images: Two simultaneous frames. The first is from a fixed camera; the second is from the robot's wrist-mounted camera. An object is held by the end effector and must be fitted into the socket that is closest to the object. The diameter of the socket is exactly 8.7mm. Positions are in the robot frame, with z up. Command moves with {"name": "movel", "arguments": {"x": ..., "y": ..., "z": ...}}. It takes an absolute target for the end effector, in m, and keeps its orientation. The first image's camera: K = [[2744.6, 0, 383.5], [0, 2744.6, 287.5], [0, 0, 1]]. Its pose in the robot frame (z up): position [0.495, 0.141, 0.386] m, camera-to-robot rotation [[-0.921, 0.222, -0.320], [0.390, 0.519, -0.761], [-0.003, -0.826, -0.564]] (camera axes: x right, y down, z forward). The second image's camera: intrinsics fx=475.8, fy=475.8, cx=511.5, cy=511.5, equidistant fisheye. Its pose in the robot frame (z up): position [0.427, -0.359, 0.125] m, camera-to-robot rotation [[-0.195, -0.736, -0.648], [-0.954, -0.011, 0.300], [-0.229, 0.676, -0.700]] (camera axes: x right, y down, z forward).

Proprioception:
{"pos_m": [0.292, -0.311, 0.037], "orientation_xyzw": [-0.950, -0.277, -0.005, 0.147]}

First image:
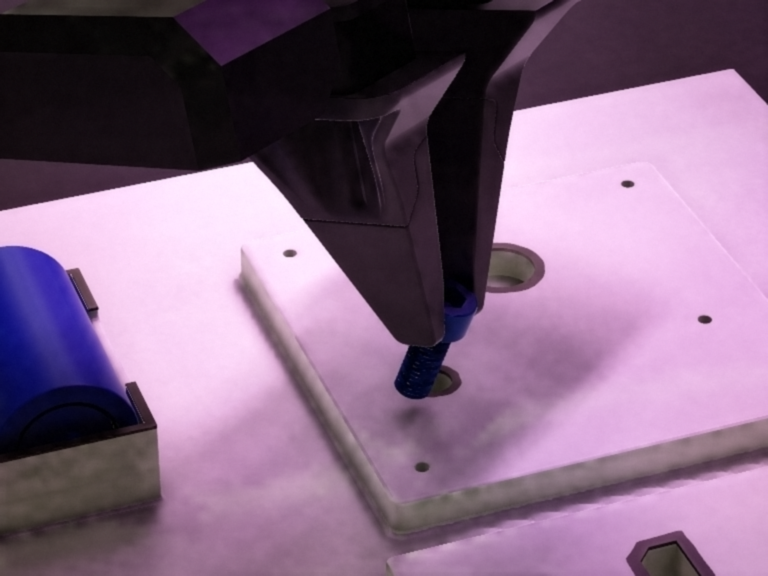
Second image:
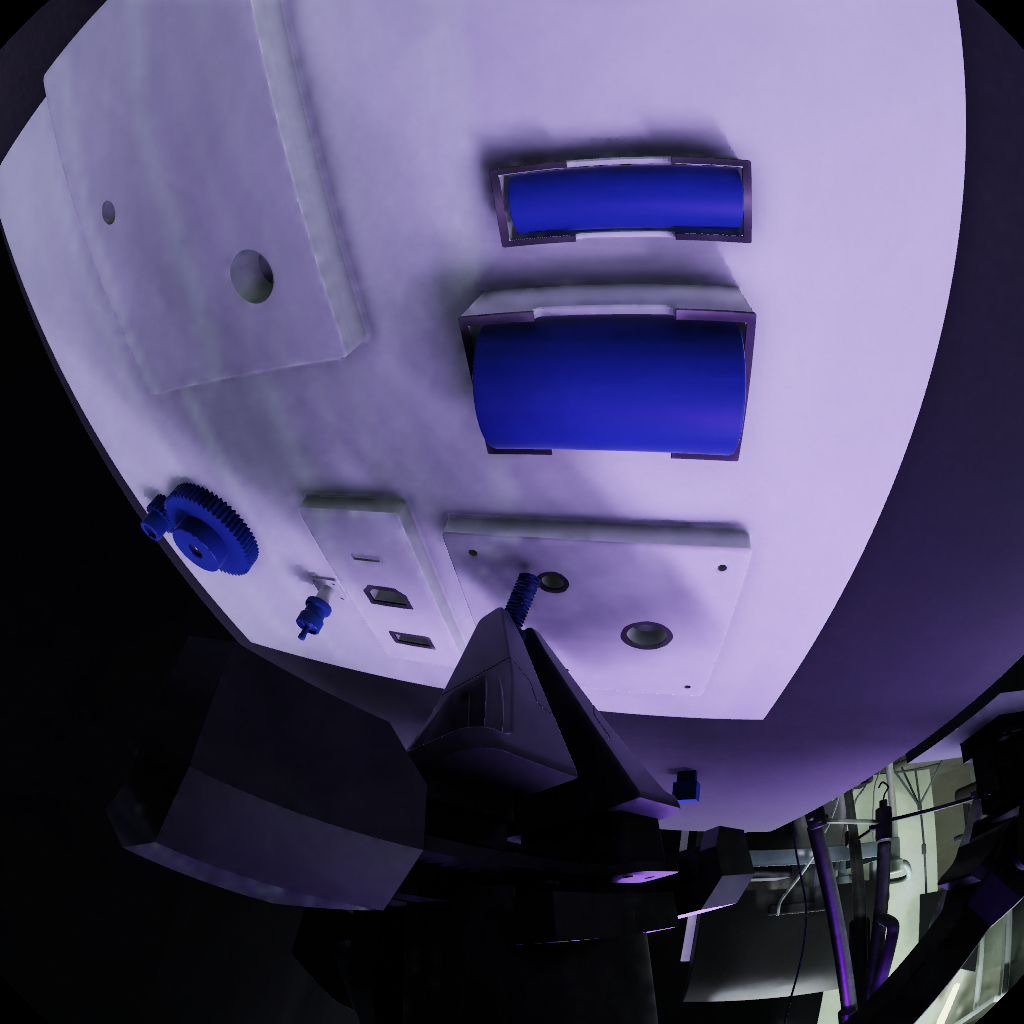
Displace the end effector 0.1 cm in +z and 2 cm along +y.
{"name": "movel", "arguments": {"x": 0.292, "y": -0.291, "z": 0.038}}

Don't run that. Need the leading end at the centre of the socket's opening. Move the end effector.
{"name": "movel", "arguments": {"x": 0.284, "y": -0.317, "z": 0.032}}
